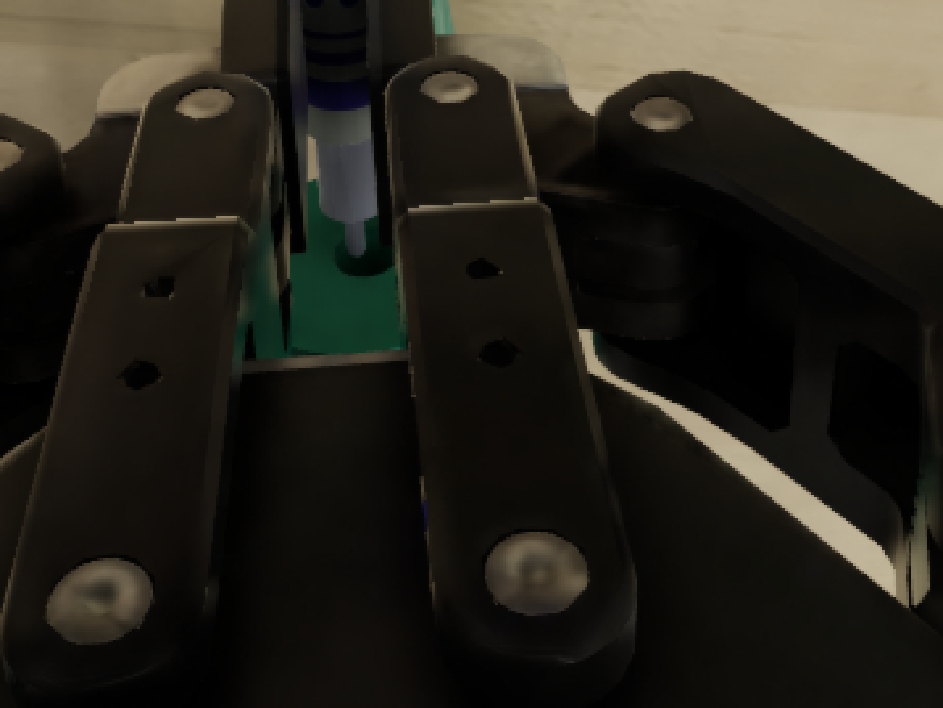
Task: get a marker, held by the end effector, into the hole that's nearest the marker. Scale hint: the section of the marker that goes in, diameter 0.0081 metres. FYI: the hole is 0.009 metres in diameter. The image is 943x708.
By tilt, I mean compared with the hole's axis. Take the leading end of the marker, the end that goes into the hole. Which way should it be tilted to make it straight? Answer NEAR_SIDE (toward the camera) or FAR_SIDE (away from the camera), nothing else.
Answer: FAR_SIDE

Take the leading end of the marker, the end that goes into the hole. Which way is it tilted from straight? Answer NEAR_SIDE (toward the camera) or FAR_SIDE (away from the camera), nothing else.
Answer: NEAR_SIDE

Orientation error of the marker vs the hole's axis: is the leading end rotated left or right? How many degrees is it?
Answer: left, 7.0°

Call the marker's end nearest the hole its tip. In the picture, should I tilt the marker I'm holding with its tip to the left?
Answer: No

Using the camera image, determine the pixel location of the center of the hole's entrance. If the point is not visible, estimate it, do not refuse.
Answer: (368, 251)

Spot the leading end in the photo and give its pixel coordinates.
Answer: (356, 254)

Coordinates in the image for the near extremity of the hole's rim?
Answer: (374, 275)

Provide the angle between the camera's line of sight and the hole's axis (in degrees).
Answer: 47.9°

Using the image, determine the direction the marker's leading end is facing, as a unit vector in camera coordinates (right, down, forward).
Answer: [0.03, 0.88, 0.47]

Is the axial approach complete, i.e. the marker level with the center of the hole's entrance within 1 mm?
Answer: yes

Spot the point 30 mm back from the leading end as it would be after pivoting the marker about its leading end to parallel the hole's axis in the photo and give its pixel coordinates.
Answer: (312, 66)

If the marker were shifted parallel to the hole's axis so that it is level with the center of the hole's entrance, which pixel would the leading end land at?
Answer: (356, 254)

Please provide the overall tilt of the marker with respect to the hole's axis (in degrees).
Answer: 7.6°
